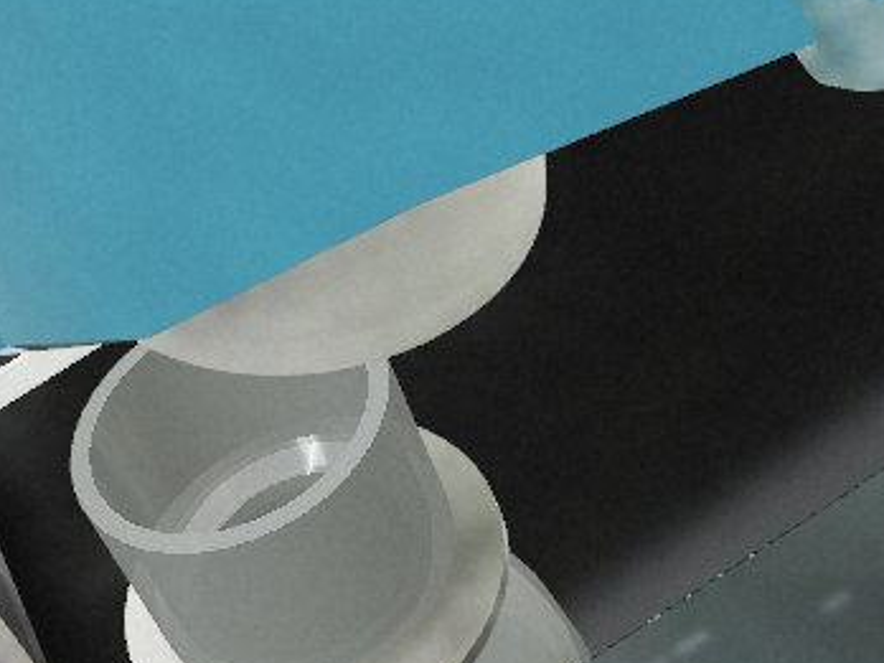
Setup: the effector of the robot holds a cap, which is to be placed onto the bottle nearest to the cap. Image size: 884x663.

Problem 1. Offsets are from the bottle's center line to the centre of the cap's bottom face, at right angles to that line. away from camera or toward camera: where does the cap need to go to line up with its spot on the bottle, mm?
away from camera, 12.0 mm
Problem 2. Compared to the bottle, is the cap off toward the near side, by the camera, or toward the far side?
Toward the near side, 12.0 mm.
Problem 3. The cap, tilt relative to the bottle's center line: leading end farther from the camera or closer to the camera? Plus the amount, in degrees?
8 degrees farther
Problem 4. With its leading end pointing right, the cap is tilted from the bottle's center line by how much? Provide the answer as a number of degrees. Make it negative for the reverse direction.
-10
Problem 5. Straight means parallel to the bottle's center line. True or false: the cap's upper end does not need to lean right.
true
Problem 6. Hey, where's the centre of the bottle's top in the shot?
(225, 412)
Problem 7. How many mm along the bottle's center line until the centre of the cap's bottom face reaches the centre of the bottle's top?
30.2 mm
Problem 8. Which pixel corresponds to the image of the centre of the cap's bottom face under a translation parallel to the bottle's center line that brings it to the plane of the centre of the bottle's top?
(400, 421)
